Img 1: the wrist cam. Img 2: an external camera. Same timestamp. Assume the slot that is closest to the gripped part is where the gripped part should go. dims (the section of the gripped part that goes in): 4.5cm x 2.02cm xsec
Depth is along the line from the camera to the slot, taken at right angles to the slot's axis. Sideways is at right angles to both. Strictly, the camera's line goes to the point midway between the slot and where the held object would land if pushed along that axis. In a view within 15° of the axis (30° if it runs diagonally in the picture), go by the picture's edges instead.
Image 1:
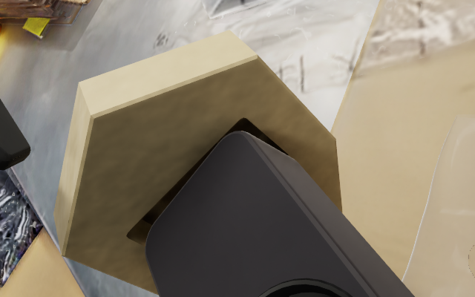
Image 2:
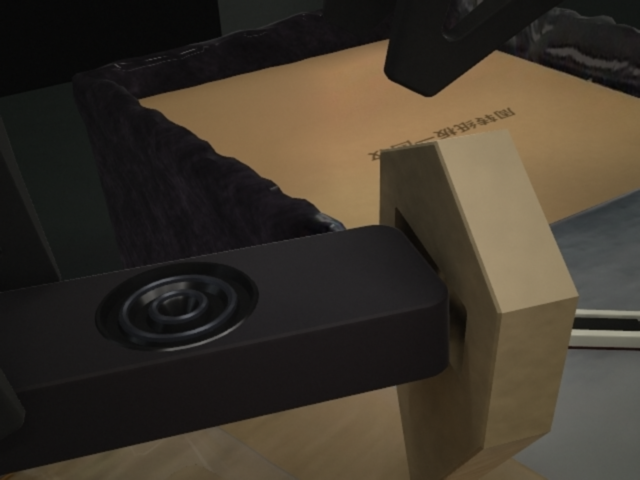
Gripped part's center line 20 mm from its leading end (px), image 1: (237,239)
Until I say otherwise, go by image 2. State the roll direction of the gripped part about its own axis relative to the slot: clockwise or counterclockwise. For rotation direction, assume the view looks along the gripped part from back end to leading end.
Counterclockwise
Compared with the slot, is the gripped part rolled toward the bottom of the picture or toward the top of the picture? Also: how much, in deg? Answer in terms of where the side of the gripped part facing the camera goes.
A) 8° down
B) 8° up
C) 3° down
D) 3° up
B
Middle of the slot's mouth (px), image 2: (425,287)
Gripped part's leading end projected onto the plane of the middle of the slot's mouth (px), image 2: (427,288)
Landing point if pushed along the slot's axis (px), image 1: (210,191)
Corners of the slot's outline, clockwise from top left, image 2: (394,204), (468,310), (460,380), (393,268)
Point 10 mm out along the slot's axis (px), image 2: (389,294)
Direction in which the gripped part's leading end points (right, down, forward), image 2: [0.97, -0.16, 0.20]
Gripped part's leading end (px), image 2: (425,288)
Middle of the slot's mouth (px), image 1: (208,194)
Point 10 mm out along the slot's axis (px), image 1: (221,216)
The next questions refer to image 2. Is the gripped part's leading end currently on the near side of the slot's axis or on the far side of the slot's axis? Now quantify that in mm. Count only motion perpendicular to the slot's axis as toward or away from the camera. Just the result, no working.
0.9 mm to the near side
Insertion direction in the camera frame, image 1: [-0.40, -0.53, 0.75]
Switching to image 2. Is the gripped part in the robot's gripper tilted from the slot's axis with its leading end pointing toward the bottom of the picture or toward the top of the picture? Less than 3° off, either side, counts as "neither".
neither
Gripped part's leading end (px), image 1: (211,192)
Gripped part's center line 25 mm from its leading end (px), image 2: (332,306)
